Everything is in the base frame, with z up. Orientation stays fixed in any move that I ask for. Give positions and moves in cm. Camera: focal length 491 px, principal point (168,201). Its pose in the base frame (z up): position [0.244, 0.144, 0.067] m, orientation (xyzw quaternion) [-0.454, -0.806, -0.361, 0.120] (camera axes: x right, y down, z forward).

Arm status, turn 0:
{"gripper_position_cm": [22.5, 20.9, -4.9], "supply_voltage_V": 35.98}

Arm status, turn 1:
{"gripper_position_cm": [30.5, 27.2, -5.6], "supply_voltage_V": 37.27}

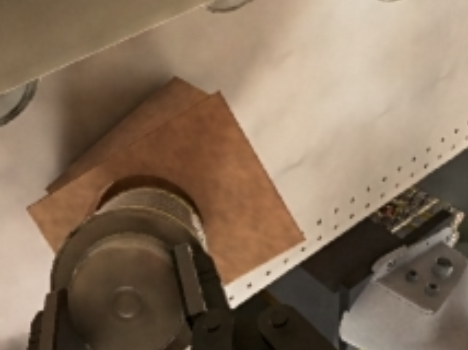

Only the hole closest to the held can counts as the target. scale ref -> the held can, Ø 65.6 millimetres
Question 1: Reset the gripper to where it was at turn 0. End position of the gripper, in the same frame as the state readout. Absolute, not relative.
[22.5, 20.9, -4.9]
